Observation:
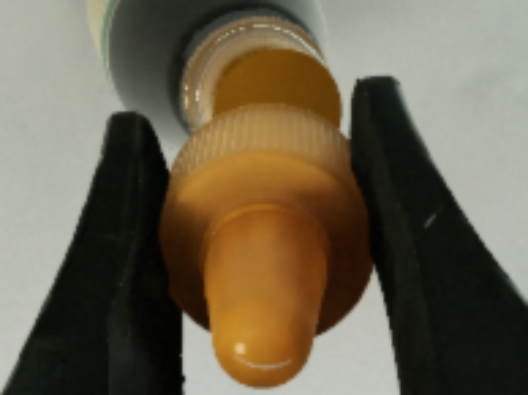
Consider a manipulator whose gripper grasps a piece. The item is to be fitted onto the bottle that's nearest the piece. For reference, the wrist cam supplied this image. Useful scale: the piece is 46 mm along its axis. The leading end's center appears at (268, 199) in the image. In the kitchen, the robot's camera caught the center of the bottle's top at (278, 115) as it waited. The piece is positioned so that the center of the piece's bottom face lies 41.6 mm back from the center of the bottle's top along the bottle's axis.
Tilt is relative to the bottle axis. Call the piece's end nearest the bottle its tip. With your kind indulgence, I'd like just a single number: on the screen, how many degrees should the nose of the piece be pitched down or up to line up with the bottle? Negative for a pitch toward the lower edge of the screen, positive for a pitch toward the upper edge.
-4°

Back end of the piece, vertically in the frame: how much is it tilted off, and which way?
4°, down

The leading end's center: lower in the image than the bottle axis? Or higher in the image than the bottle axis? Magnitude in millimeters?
lower, 2 mm

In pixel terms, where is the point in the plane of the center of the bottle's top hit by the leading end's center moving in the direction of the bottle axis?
(221, 129)

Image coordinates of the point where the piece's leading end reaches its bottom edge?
(268, 289)

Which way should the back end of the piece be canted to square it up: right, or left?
It should be canted right.

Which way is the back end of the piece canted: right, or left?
It's canted left.

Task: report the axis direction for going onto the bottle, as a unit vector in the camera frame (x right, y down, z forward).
[-0.21, -0.34, 0.92]

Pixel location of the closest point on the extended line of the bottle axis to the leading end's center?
(339, 181)

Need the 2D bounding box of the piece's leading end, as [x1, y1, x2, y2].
[167, 101, 370, 289]

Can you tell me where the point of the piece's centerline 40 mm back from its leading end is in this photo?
(262, 334)

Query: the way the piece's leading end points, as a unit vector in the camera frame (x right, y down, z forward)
[0.02, -0.42, 0.91]

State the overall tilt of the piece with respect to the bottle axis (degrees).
14°
